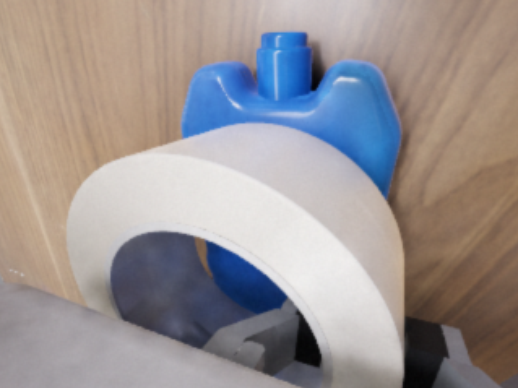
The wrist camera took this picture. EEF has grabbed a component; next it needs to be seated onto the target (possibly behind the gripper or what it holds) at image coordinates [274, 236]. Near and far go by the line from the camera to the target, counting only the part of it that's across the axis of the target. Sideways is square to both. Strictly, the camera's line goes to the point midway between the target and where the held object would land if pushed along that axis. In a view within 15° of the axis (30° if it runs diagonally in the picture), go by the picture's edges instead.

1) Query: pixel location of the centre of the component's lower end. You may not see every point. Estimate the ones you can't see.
(264, 257)

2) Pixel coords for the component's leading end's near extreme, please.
(334, 146)

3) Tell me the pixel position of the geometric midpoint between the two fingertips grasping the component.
(365, 320)

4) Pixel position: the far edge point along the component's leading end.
(225, 320)

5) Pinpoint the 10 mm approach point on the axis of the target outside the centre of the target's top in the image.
(266, 248)

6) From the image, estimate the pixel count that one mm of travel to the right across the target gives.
2.2

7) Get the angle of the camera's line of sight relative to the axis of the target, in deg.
38 degrees

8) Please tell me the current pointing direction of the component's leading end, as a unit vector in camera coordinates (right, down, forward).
[0.38, -0.48, 0.79]

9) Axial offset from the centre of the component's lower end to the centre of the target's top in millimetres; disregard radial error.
5.6 mm

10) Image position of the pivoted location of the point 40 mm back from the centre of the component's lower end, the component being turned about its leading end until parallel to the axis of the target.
(224, 323)

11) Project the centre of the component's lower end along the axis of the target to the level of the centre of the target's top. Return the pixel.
(269, 250)

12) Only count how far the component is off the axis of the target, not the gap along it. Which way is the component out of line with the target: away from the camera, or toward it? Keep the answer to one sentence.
It is out of line away from the camera.

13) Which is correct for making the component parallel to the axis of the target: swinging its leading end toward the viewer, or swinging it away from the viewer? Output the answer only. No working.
toward

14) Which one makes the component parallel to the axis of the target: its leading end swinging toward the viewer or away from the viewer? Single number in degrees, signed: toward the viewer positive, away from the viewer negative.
3

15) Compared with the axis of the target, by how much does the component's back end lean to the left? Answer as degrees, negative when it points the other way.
4

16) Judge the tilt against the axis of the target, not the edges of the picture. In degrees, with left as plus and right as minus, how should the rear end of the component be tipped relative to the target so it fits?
-4°
